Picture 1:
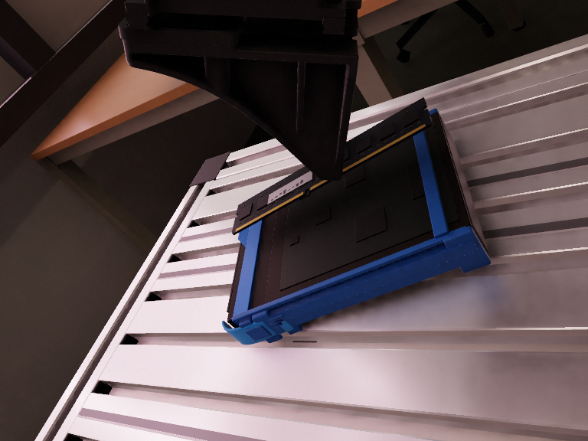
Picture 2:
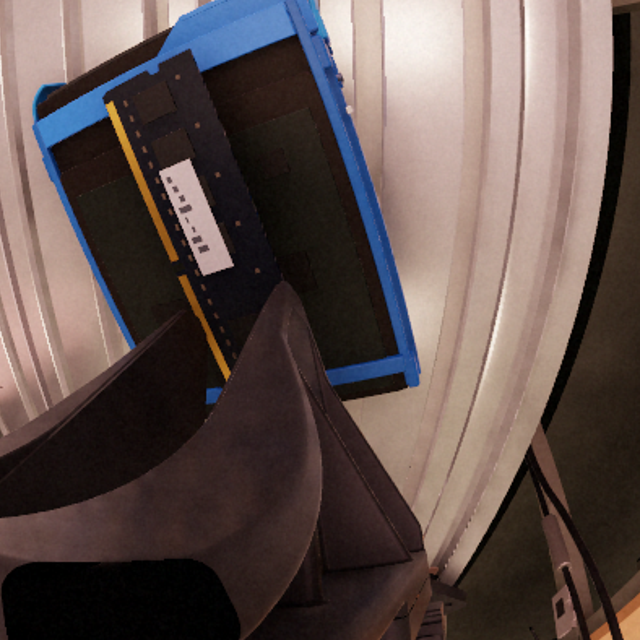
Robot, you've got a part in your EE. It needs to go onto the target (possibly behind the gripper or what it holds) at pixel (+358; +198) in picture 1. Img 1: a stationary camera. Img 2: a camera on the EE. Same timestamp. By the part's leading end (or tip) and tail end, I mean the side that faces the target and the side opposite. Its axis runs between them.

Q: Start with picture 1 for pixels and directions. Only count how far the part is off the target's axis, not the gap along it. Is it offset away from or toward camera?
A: Away
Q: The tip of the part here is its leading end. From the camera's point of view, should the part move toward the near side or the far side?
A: Toward the near side.
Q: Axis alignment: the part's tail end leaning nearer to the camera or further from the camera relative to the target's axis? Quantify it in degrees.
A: further, 3°
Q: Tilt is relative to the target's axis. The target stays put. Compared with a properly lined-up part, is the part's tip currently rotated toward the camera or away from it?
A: The tip is rotated 3° toward the camera.
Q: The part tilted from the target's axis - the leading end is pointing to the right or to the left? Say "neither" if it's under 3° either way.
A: neither
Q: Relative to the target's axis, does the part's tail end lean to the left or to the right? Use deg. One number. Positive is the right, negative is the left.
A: -1
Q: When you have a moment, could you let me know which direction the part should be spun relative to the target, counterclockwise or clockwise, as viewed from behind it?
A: Clockwise
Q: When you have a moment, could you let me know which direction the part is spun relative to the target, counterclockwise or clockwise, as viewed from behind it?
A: Counterclockwise
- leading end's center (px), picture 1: (324, 172)
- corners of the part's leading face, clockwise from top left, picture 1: (240, 207), (425, 100), (434, 126), (233, 237)
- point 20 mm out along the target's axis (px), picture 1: (340, 175)
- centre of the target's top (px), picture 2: (231, 294)
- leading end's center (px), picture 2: (234, 283)
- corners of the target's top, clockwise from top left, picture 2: (63, 202), (326, 99), (409, 384), (169, 419)
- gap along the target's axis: 1.9 cm
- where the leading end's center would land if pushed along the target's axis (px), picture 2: (249, 259)
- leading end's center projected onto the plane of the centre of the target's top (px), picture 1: (341, 194)
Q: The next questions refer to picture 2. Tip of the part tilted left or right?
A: Left
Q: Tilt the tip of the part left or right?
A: Right
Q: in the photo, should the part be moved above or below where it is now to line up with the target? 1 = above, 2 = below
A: 2
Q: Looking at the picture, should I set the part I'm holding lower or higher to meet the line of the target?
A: lower
